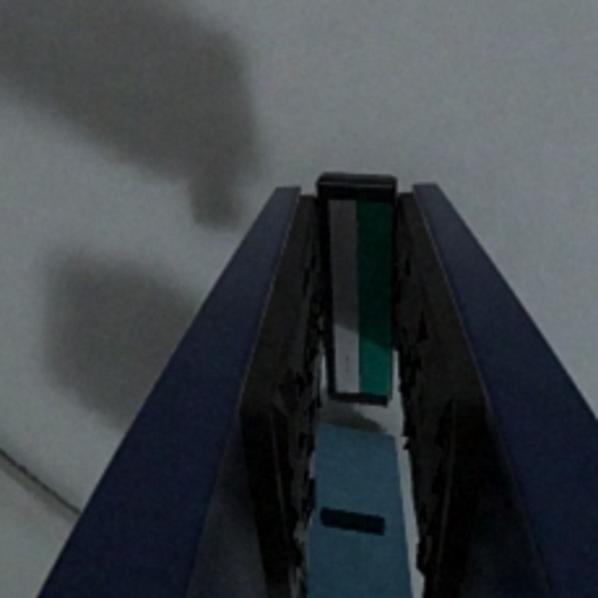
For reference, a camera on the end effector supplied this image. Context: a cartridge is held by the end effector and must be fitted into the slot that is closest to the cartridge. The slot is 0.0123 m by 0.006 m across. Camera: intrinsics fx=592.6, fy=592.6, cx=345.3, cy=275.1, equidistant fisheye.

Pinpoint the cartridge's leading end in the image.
(359, 396)
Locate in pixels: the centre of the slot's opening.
(353, 521)
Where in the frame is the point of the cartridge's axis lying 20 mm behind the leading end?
(358, 294)
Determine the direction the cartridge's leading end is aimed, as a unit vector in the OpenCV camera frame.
[0.03, 0.87, 0.49]
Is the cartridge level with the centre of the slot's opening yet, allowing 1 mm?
no
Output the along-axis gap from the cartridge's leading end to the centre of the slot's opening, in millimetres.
24.4
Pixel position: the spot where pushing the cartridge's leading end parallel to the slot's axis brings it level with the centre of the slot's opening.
(333, 512)
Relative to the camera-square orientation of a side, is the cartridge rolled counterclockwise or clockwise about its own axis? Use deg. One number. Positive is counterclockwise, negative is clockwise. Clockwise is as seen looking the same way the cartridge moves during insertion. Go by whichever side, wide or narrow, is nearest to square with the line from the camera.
-11
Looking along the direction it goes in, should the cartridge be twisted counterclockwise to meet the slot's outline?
Yes.
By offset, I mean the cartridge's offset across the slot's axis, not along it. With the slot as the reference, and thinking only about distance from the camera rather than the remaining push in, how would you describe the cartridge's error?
Further from the camera than the target
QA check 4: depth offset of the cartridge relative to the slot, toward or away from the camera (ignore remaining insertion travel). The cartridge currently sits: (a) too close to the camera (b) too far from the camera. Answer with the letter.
b
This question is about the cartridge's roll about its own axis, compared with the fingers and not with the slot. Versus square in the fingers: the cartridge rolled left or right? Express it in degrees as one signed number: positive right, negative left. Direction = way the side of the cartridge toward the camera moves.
-12
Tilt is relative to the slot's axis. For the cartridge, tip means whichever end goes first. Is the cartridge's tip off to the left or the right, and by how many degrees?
The right, 10°
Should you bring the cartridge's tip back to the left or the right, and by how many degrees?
The left, 10°
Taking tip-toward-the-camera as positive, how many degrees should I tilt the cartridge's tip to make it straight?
18 degrees
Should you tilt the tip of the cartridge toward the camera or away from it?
toward
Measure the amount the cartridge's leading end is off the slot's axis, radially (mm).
4.1
